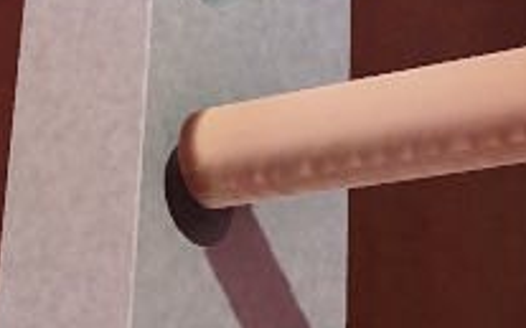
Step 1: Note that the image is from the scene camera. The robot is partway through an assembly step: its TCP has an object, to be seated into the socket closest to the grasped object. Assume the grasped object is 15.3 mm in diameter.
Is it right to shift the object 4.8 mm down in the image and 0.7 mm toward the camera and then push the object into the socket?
Not yet. Swing the object's rear end 3.2° up in the image and 2.9° toward the camera, pivoting on its leading end. Then make that move, and slide it straight in.
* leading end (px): [208, 159]
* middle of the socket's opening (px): [199, 193]
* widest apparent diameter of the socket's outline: 109 px
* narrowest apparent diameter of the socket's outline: 67 px
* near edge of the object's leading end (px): [179, 165]
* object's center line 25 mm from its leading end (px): [346, 135]
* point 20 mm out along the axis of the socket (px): [303, 169]
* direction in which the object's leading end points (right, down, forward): [-0.80, 0.16, 0.58]
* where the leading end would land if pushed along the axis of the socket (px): [195, 162]
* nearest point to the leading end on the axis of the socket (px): [212, 190]
